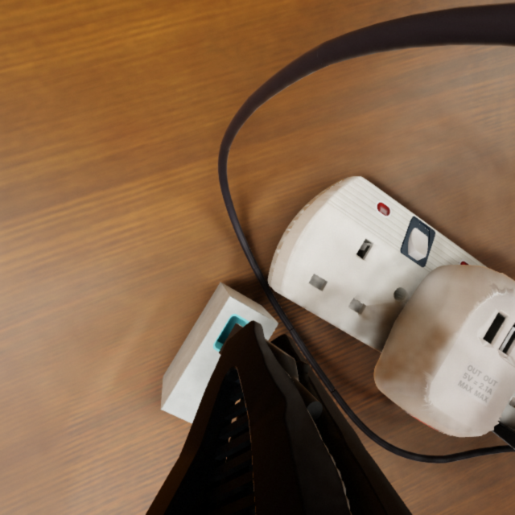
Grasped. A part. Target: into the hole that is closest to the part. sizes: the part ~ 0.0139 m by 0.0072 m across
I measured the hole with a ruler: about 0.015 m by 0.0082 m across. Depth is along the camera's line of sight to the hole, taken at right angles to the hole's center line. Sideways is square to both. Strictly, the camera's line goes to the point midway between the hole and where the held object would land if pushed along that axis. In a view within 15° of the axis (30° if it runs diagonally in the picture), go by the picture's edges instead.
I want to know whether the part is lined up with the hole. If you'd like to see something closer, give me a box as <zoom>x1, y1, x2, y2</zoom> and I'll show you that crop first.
<zoom>170, 290, 270, 390</zoom>
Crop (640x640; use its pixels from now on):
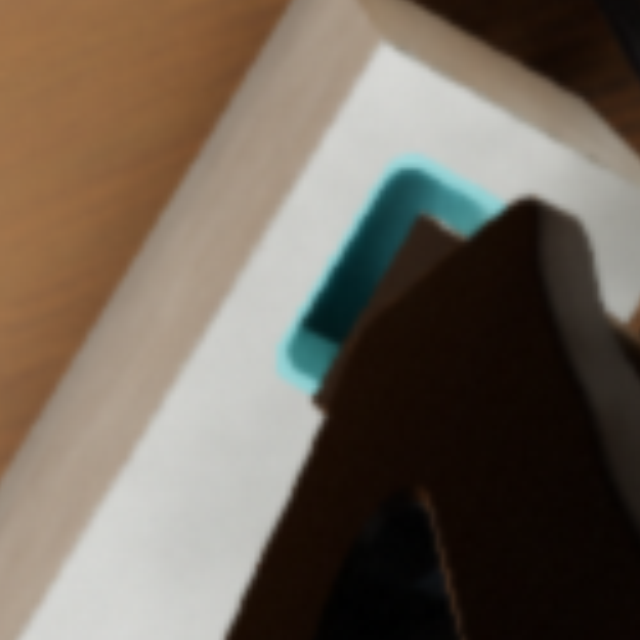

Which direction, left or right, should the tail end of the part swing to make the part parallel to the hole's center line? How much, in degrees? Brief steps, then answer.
Leading end at (396, 322)
10 mm back along its center line: (467, 382)
If it were straight, that would be at (426, 386)
The difference has a component of 38.7 px right
At about 19.62 px/mm, that's 38.7 / 19.62 = 2.0 mm
Its tail end leans asin(2.0 / 10) = 12° that way, so its leading end points left
Answer: left, 12°

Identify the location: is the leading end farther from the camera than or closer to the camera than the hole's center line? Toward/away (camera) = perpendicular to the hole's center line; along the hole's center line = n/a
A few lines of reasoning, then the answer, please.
Leading end at (396, 322), hole at (392, 289)
Gap along the axis ≈ 18.2 mm
Pushed straight in, it lands at (353, 227)
Its miss has a component of 72.6 px closer to the camera
Scale that way ≈ 15.06 px/mm
Offset = 72.6 / 15.06 = 4.8 mm
Answer: closer

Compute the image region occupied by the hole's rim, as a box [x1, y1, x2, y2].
[276, 158, 507, 418]

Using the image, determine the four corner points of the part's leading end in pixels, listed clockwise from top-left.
(421, 210), (482, 244), (372, 434), (308, 401)

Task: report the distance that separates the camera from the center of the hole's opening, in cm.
15.2 cm

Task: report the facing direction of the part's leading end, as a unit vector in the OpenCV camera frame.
[-0.43, -0.11, 0.90]
